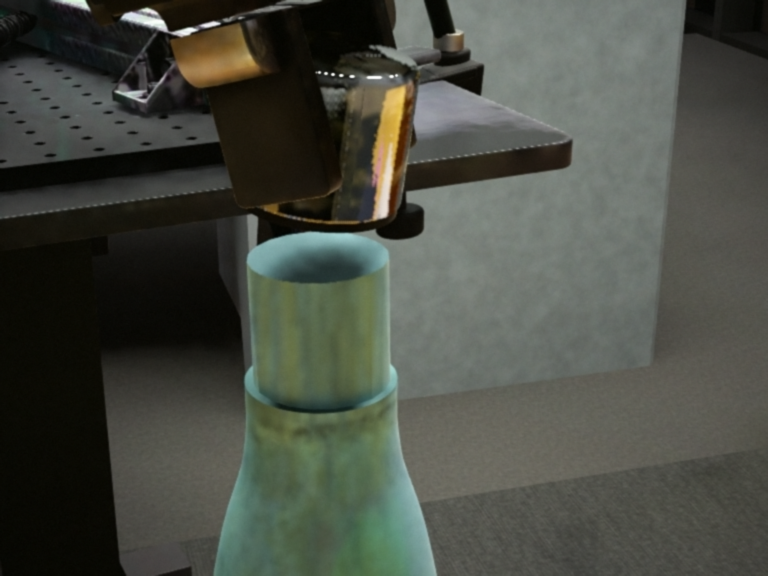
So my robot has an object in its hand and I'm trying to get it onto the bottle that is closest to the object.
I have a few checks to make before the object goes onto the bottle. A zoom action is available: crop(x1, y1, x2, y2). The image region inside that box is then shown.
crop(130, 0, 520, 390)
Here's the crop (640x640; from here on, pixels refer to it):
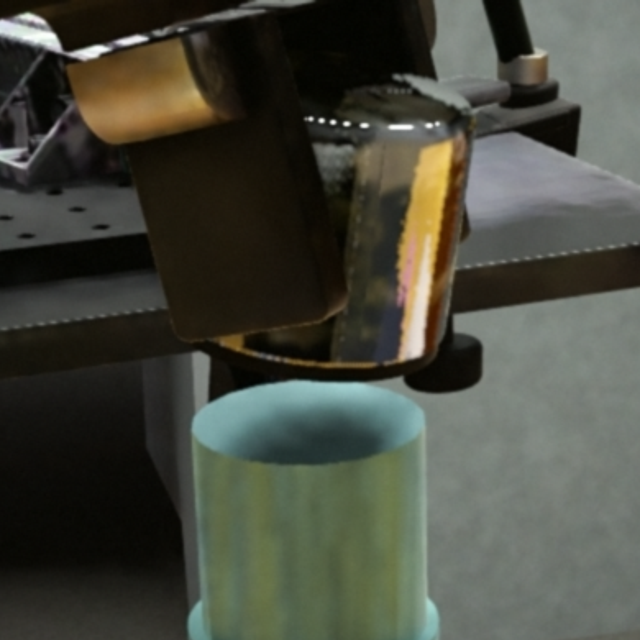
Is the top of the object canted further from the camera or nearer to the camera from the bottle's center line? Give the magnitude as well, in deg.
Nearer, 3°
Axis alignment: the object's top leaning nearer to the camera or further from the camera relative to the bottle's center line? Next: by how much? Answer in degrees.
Nearer, 3°
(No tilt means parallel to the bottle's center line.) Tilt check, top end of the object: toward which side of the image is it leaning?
Right
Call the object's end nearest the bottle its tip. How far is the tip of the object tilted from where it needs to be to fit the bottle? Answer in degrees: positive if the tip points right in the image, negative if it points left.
-7°
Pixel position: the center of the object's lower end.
x=304, y=331
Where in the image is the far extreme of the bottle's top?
x=307, y=379
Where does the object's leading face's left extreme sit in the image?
x=170, y=318
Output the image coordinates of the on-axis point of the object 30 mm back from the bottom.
x=328, y=115
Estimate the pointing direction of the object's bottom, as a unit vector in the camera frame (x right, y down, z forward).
[-0.12, 0.90, 0.42]
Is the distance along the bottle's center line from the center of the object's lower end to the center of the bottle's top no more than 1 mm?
No
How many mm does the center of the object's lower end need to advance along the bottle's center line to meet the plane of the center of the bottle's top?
12.6 mm
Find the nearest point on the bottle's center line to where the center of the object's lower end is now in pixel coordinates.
x=306, y=331
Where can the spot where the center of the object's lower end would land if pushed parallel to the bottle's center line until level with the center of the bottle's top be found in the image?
x=306, y=419
